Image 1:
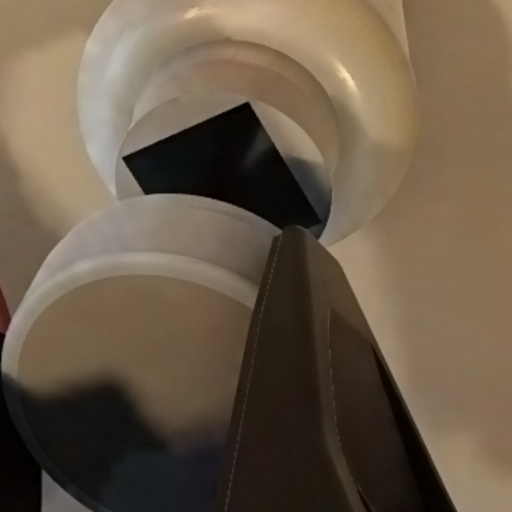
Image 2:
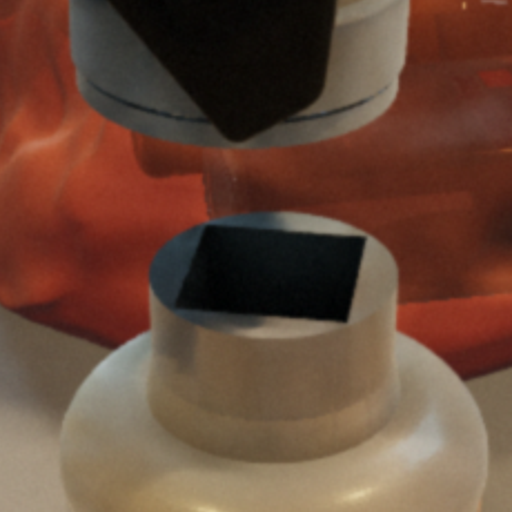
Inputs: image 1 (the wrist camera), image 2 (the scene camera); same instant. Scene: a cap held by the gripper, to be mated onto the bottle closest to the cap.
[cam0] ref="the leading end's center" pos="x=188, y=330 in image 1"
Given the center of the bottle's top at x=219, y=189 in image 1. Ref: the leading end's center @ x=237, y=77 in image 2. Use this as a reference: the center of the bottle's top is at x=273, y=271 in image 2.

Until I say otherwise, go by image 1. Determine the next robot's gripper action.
Move the cap 6.2 mm towards the camera. Then push it straight on.
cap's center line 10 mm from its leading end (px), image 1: x=173, y=384
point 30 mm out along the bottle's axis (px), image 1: x=187, y=320
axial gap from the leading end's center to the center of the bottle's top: 24.1 mm
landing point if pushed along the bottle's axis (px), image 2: x=239, y=253
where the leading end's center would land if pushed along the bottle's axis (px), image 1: x=214, y=225
